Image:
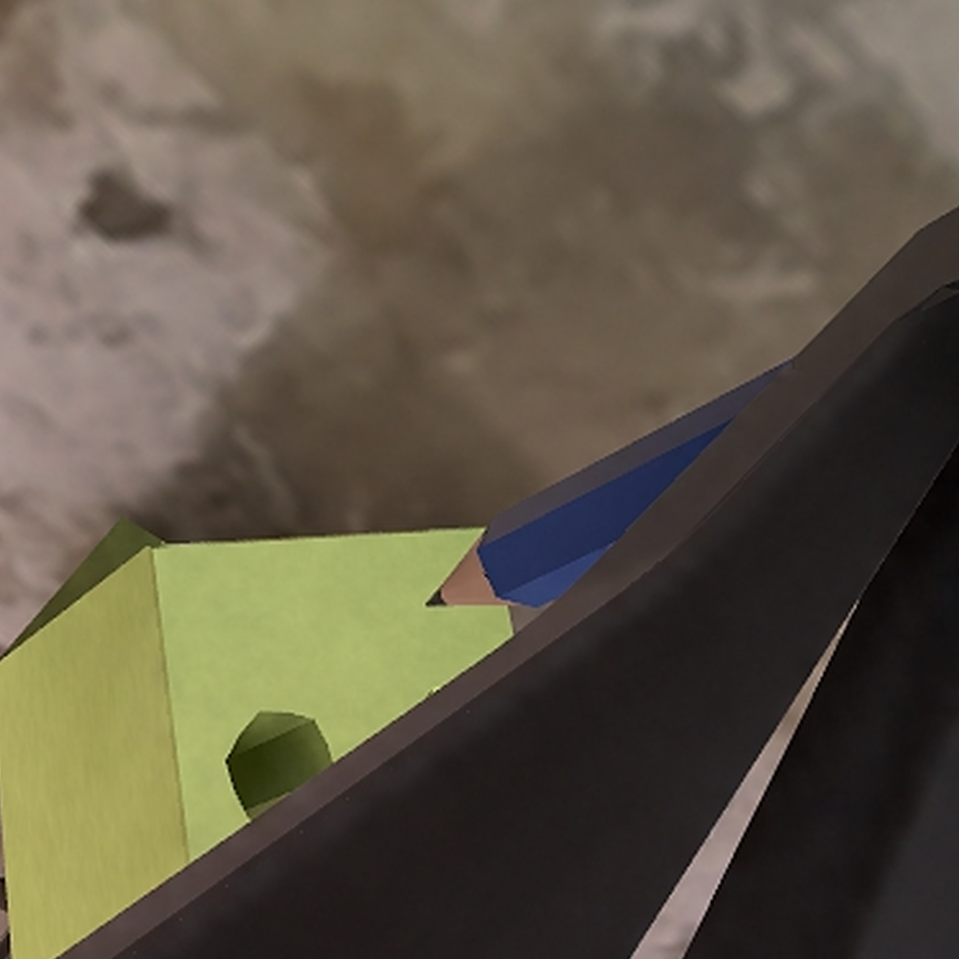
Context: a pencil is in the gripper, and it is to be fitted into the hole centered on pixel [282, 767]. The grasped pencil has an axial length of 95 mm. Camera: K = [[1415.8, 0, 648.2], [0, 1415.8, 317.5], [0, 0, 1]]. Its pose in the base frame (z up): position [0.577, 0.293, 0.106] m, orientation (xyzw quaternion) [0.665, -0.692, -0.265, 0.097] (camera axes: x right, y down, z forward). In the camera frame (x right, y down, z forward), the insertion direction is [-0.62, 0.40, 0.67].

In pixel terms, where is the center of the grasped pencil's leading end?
x=427, y=604

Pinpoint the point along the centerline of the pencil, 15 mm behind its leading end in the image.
x=551, y=544

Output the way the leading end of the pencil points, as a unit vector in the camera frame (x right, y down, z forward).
[-0.68, 0.41, 0.60]

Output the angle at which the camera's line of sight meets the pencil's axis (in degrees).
40

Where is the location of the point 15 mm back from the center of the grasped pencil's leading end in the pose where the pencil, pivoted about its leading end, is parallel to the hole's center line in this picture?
x=536, y=547

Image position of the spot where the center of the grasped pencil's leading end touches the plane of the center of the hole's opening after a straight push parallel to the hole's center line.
x=249, y=698

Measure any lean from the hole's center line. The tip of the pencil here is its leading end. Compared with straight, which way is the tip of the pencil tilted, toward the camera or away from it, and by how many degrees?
Toward the camera, 6°

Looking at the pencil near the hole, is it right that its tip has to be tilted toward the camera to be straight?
No

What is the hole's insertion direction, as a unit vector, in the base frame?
[-0.62, 0.75, -0.23]

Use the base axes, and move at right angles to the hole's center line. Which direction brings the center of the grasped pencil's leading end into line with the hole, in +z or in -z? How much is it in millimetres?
3.0 mm +z

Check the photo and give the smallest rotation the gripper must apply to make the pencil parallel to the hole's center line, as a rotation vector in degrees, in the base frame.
[-4, -2, 3]

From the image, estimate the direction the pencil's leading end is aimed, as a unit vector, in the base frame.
[-0.58, 0.80, -0.15]
